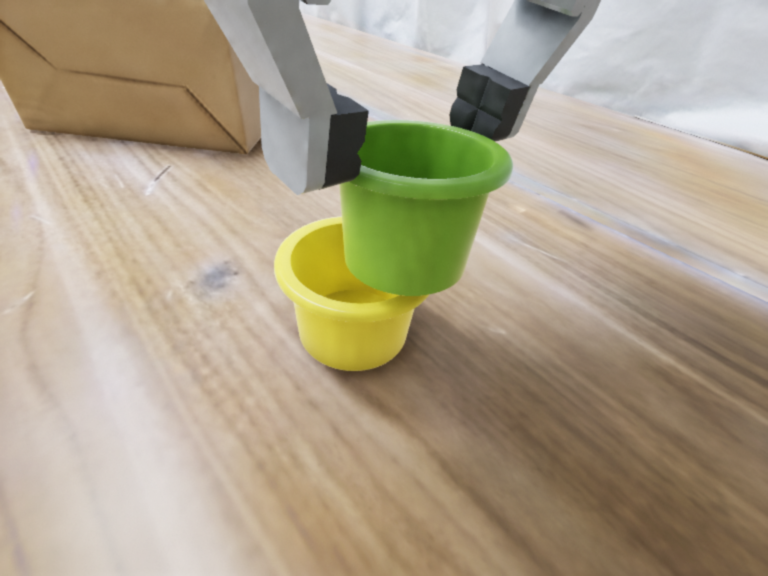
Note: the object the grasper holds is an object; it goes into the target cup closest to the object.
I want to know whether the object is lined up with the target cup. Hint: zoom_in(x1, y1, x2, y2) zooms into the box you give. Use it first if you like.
zoom_in(200, 100, 590, 490)
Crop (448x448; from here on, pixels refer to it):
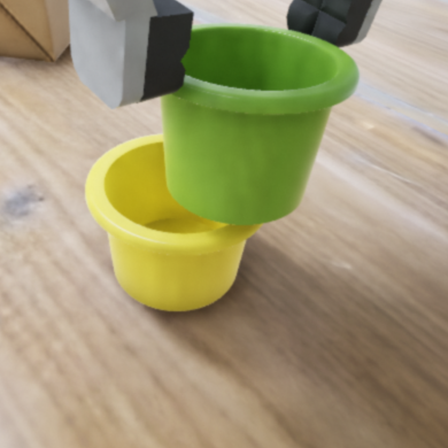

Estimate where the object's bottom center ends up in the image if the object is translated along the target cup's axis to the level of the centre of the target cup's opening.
(233, 193)

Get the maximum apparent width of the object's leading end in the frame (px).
138

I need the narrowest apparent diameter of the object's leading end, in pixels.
78

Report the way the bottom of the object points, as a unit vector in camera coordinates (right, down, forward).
[-0.06, 0.78, 0.63]

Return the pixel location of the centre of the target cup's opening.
(180, 180)

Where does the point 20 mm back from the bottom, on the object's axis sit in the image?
(242, 117)

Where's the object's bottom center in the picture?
(235, 181)

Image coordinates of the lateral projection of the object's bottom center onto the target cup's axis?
(181, 169)

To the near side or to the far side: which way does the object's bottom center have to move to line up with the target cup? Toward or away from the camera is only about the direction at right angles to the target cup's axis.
Far side

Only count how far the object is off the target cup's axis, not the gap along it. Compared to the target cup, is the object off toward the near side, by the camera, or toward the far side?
Toward the near side, 3.4 mm.

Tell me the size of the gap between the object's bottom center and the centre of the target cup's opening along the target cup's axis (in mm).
4.1

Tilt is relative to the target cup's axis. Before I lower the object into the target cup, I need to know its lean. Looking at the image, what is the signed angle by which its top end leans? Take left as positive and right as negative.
1.7°

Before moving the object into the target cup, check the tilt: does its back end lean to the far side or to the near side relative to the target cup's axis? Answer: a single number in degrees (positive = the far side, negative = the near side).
+2.5

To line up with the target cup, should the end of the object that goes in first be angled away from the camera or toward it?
away

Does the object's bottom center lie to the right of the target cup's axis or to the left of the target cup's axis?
Right

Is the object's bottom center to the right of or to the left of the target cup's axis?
Right
